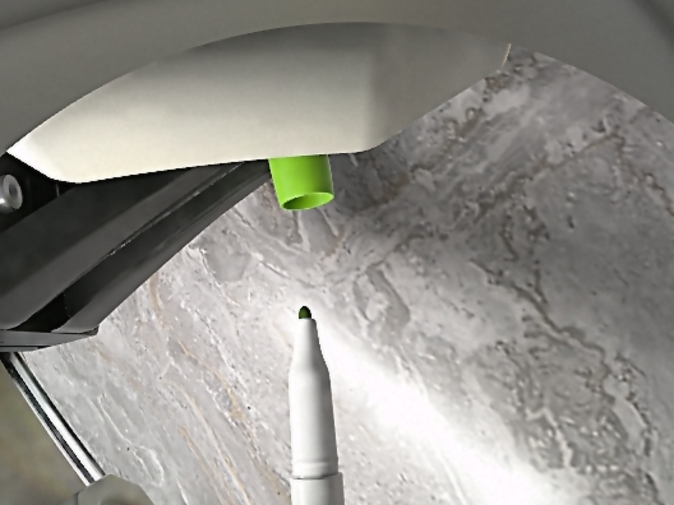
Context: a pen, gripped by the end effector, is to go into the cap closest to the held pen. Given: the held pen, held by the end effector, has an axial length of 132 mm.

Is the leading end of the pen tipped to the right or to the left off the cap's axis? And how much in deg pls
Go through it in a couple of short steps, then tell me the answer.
Leading end at (304, 305)
30 mm back along its center line: (315, 462)
If it were straight, that would be at (335, 458)
The difference has a component of 19.9 px to the left
At about 5.22 px/mm, that's 19.9 / 5.22 = 3.8 mm
Its back end leans asin(3.8 / 30) = 7° that way, so its leading end points to the right
Answer: 7° right

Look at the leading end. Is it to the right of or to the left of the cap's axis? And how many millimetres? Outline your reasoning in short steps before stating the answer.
Leading end at (304, 305), cap at (307, 201)
Gap along the axis ≈ 20.2 mm
Pushed straight in, it lands at (284, 205)
Its miss has a component of 23.3 px to the left
Scale that way ≈ 5.08 px/mm
Offset = 23.3 / 5.08 = 4.6 mm
Answer: 4.6 mm left

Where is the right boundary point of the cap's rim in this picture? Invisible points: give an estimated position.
(331, 197)

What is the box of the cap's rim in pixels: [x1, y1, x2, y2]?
[283, 193, 330, 209]
